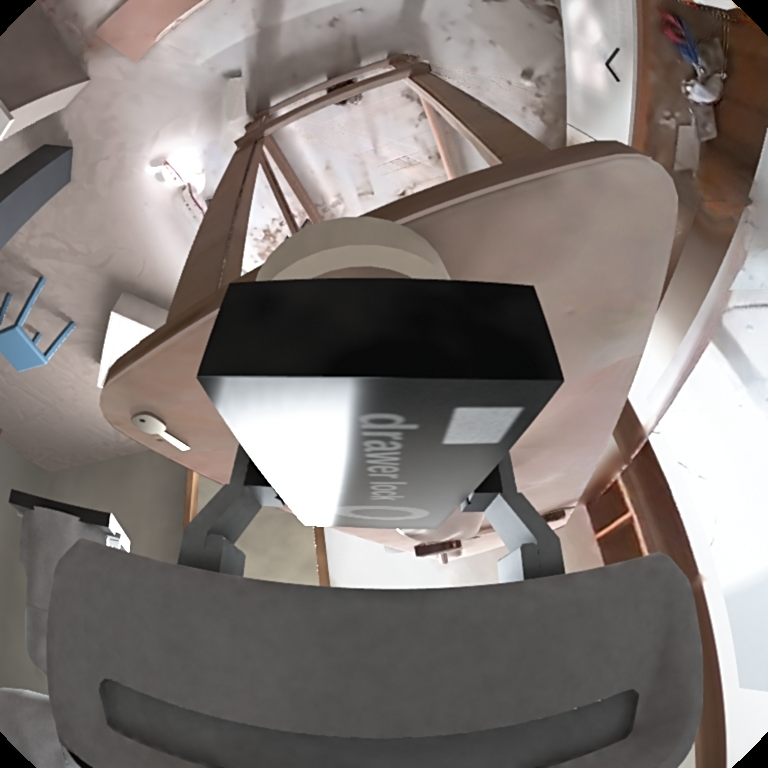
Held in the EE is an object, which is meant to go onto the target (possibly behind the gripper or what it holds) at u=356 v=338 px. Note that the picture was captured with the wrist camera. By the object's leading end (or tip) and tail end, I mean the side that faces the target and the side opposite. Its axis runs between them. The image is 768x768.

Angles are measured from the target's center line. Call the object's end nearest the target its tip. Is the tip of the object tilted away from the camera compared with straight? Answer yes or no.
no

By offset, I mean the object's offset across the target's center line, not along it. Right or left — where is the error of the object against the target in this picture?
Left

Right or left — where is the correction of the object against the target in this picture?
Right

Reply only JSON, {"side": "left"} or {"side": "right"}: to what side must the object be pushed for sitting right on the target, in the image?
{"side": "right"}

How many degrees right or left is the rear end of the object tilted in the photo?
9.4° left.
